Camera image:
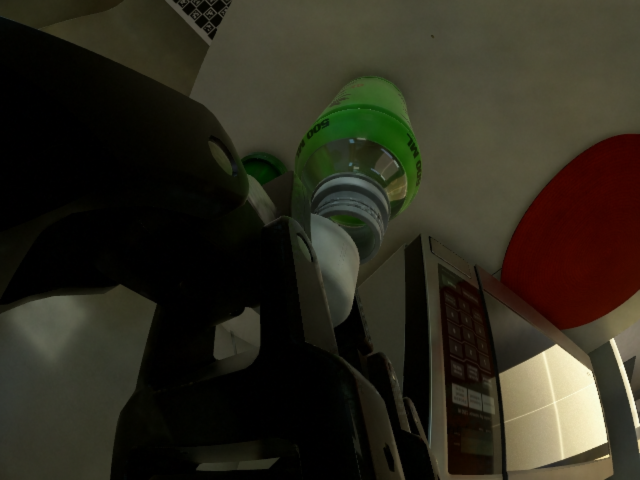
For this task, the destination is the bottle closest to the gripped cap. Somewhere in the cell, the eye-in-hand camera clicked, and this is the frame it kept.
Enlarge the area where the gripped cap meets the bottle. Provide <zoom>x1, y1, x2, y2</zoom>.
<zoom>190, 150, 390, 350</zoom>
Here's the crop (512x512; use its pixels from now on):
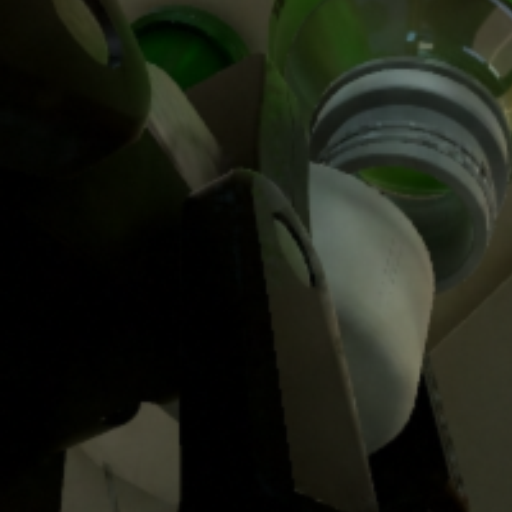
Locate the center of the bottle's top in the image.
[395, 232]
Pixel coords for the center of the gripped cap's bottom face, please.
[301, 265]
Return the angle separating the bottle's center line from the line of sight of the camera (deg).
40 degrees
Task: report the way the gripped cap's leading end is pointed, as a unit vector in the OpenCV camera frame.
[0.21, -0.63, 0.75]
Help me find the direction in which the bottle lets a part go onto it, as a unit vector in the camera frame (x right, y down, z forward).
[0.20, -0.62, 0.76]
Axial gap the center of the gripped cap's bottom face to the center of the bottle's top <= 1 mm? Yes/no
No
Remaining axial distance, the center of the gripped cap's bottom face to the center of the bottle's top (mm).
17.8 mm
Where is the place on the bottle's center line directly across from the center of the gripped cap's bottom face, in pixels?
[374, 327]
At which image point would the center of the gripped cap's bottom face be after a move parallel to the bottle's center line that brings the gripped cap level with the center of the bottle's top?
[333, 175]
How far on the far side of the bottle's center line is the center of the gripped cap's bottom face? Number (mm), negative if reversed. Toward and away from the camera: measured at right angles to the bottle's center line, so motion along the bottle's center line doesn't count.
-6.4
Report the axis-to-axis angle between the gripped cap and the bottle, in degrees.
1 degree
